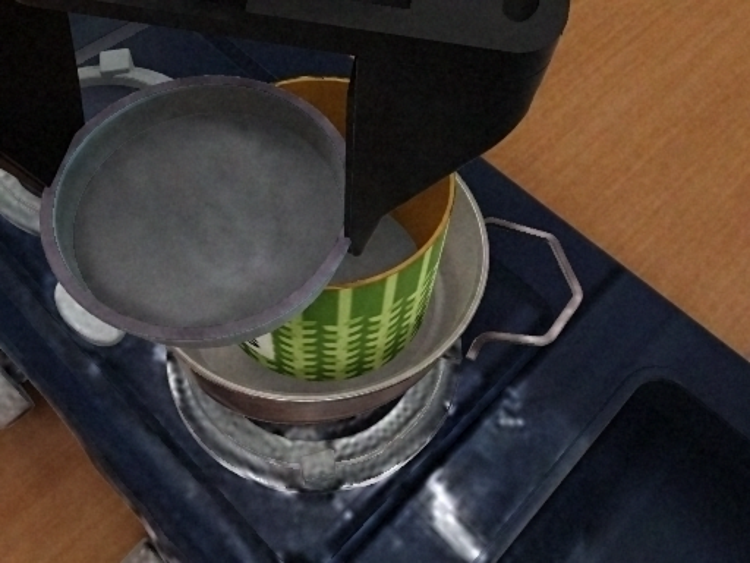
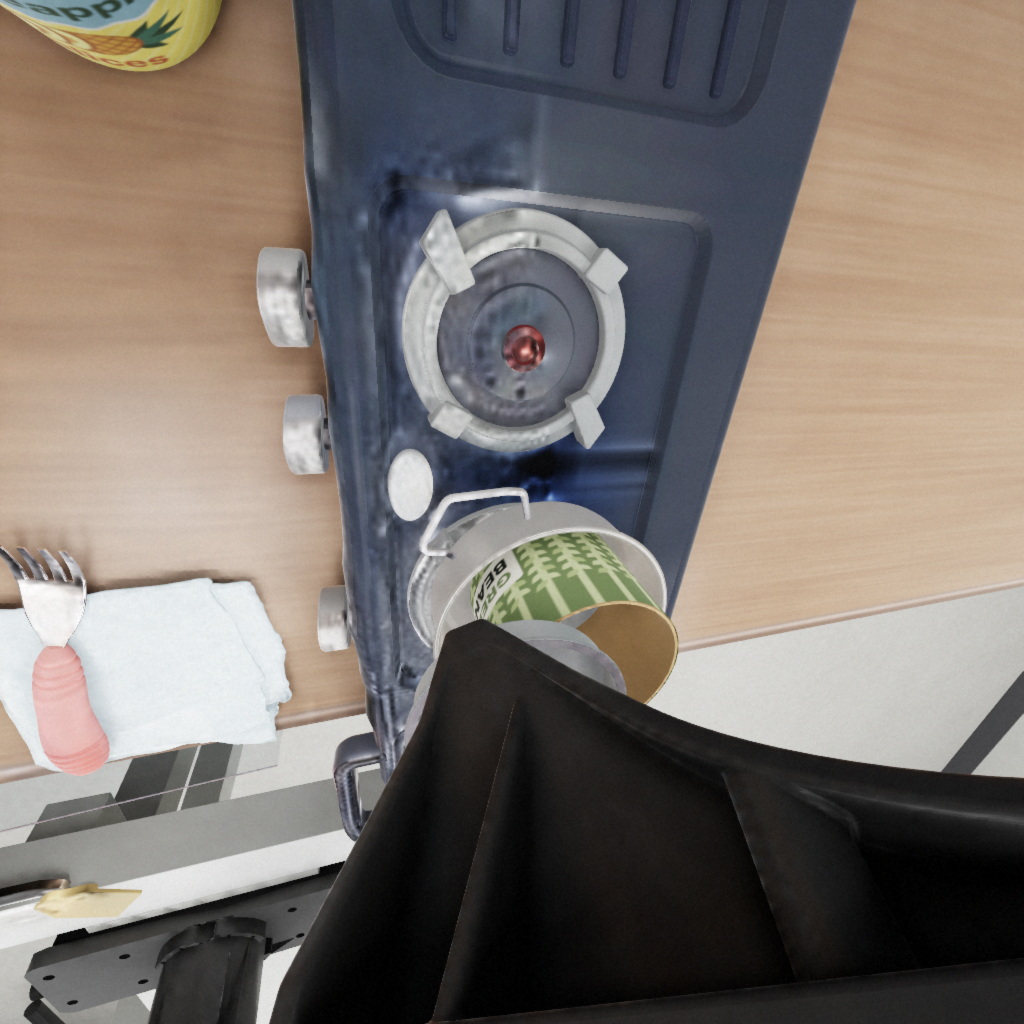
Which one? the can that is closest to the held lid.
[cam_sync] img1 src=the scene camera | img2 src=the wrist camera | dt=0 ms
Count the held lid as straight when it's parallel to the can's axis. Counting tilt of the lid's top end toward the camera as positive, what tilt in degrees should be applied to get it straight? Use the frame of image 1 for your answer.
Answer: -2.4°

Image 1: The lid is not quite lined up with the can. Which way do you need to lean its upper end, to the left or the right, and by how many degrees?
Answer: To the right, 2.6°

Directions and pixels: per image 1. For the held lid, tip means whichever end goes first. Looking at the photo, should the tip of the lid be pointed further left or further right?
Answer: It should be pointed further left.

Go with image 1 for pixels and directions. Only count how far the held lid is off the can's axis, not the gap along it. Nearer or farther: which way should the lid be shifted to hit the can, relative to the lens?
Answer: Farther

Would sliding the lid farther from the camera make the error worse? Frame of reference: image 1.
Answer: No
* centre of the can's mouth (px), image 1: [322, 173]
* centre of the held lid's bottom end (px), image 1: [212, 222]
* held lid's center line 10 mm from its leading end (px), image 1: [203, 196]
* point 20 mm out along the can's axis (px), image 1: [323, 113]
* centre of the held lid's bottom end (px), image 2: [512, 694]
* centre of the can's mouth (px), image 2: [592, 676]
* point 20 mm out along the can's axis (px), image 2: [621, 729]
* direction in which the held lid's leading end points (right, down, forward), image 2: [-0.21, -0.48, 0.85]
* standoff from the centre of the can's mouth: 4.1 mm
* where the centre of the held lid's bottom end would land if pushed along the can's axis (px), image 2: [509, 683]
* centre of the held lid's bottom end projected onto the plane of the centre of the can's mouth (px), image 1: [214, 233]
